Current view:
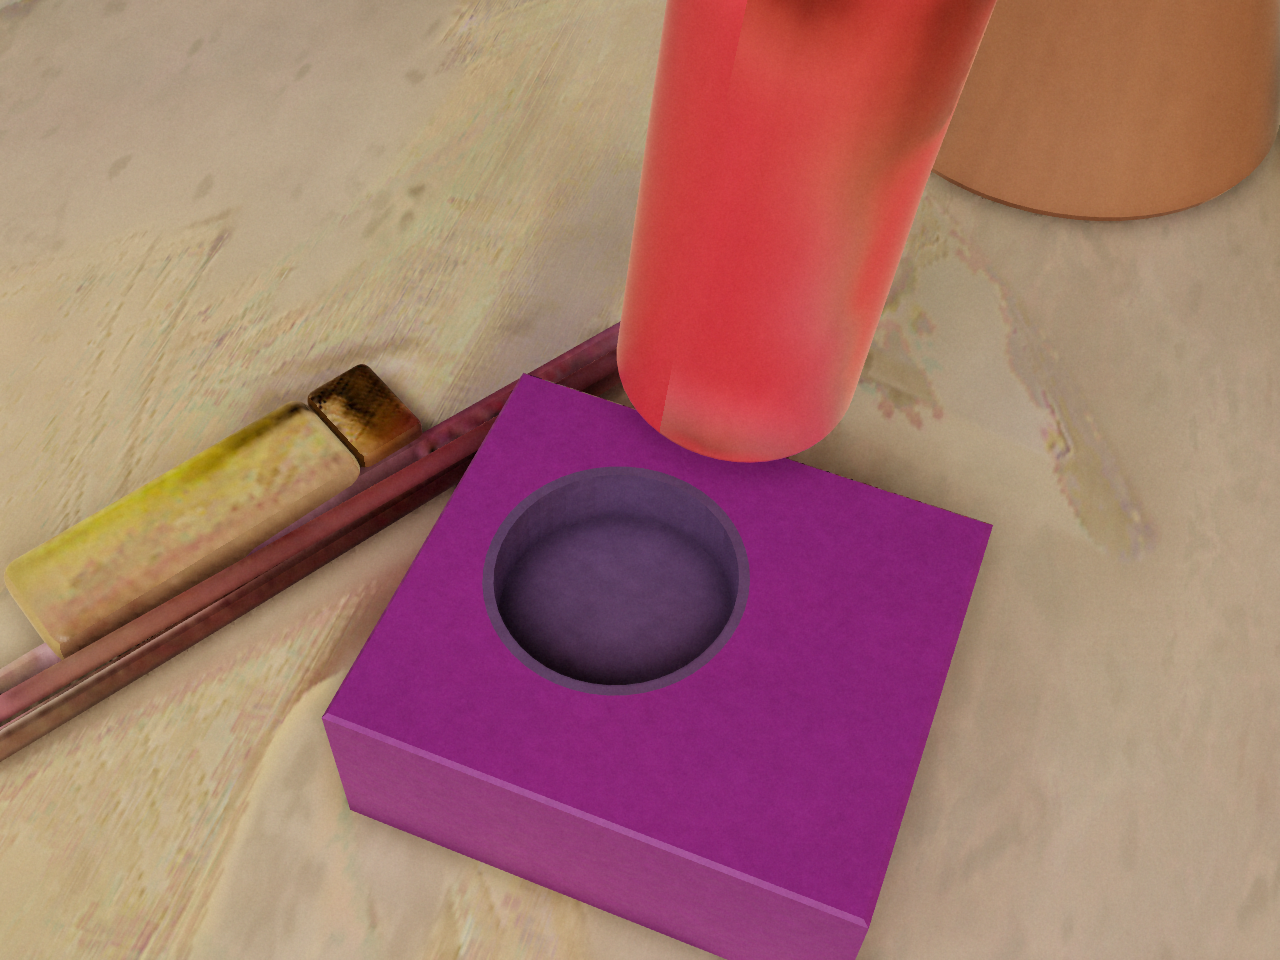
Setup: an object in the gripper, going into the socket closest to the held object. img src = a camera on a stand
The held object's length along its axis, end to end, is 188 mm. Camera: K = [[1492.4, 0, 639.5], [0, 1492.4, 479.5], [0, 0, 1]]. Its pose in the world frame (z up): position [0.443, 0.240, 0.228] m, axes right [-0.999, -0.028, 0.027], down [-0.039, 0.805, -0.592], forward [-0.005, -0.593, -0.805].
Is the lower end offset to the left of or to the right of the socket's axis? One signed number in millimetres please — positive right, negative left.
16

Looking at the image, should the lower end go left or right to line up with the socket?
Left

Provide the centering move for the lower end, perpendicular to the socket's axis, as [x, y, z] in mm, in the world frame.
[16.9, 23.2, 0.0]

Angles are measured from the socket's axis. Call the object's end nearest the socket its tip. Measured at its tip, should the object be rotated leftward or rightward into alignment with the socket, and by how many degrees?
Rightward, 5°

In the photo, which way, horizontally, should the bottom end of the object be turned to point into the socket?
Right

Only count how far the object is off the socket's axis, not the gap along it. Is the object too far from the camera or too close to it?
Too far from the camera, by 24 mm.

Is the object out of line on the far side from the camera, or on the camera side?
On the far side from the camera, 24 mm.

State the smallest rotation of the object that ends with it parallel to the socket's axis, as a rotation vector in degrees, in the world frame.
[2, 5, 0]

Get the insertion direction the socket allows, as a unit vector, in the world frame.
[0.00, 0.00, -1.00]

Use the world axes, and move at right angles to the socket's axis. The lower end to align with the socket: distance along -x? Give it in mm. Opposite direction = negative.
-17

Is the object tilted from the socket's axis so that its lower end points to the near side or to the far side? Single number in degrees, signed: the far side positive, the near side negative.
1
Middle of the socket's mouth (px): (617, 574)
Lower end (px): (736, 366)
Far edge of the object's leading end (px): (741, 276)
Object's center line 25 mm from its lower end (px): (765, 253)
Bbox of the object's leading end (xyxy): [615, 275, 853, 466]
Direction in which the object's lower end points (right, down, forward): [-0.11, 0.56, 0.82]
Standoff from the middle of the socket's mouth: 24 mm
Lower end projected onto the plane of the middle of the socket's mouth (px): (725, 460)
